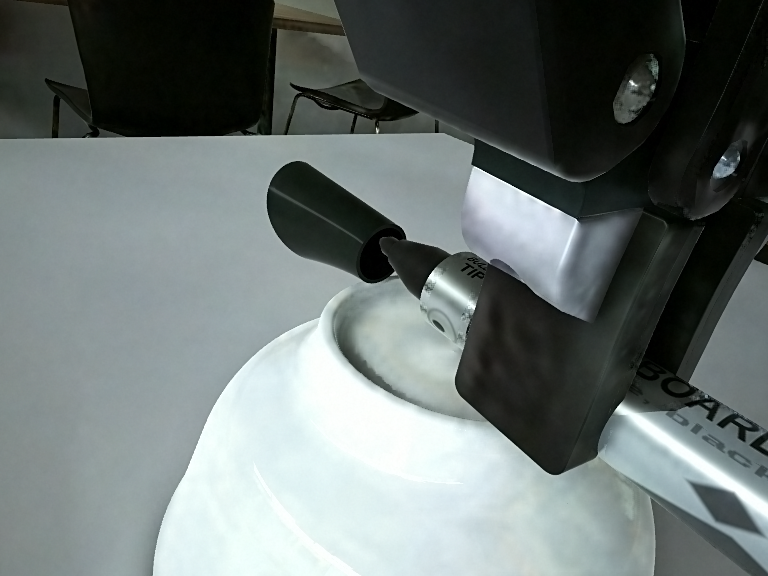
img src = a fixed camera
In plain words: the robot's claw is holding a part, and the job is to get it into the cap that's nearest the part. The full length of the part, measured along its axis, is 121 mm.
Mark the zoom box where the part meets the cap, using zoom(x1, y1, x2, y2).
zoom(260, 110, 470, 320)
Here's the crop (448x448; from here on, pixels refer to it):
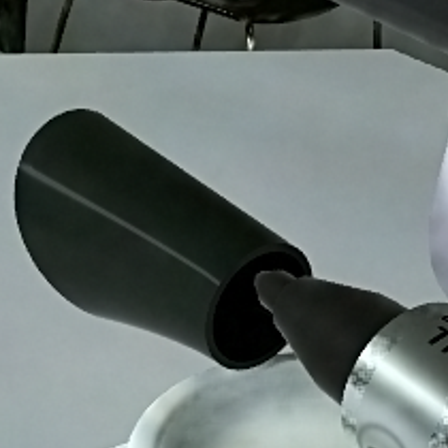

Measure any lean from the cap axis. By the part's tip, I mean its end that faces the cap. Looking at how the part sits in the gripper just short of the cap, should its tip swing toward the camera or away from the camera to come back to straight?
Its tip should swing 6° toward the camera.

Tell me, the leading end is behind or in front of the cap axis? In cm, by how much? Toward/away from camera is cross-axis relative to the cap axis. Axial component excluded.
In front, 1.10 cm

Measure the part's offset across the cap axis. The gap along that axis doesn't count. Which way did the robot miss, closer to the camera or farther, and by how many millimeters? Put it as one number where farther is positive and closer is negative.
-11.0 mm

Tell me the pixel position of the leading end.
[259, 277]

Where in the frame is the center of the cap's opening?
[260, 307]

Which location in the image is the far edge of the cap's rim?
[292, 328]

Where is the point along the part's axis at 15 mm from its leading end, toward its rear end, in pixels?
[350, 341]

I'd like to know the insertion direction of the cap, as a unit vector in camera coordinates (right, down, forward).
[-0.64, -0.45, 0.62]

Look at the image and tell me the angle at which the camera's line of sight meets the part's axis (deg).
43°

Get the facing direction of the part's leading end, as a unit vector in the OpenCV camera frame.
[-0.56, -0.44, 0.70]

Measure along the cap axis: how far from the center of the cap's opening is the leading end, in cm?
0.70 cm

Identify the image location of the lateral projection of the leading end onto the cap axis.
[302, 335]

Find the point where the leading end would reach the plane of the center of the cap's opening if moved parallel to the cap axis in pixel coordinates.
[215, 250]

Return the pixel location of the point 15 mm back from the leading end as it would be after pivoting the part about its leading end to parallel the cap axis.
[361, 343]
